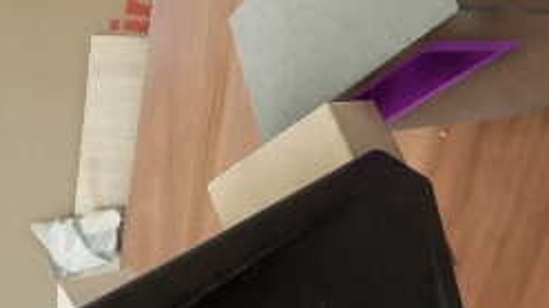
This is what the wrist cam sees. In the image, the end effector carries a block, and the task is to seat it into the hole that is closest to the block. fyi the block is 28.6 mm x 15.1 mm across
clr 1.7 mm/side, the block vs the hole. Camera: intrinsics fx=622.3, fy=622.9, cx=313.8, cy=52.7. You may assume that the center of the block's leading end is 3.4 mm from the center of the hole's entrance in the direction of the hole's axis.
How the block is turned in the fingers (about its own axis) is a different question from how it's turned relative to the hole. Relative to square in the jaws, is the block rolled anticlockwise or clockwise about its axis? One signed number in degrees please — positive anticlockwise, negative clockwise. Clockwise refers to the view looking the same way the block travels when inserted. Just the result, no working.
-6
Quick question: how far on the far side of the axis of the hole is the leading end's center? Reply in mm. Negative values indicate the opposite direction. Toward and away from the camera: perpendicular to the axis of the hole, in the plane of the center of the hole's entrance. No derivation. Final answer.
-5
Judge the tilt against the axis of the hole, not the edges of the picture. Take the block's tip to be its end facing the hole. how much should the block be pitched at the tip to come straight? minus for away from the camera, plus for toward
-2°
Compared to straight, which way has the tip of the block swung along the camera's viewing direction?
Toward the camera
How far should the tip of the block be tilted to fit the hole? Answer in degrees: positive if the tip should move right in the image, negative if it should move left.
+8°
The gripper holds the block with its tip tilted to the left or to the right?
The tip is tilted to the left.
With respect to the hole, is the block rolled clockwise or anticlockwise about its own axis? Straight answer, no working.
Clockwise
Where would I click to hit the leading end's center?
[289, 142]
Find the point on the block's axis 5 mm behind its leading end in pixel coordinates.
[301, 168]
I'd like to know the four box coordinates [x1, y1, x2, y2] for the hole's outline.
[309, 50, 499, 130]
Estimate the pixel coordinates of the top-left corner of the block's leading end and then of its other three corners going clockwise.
[204, 185], [324, 101], [375, 98], [261, 173]
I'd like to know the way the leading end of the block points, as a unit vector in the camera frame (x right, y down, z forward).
[-0.42, -0.85, 0.32]
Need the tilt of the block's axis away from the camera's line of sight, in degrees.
77
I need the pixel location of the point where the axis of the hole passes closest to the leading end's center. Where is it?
[405, 110]
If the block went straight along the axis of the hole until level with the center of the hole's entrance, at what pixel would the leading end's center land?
[283, 123]
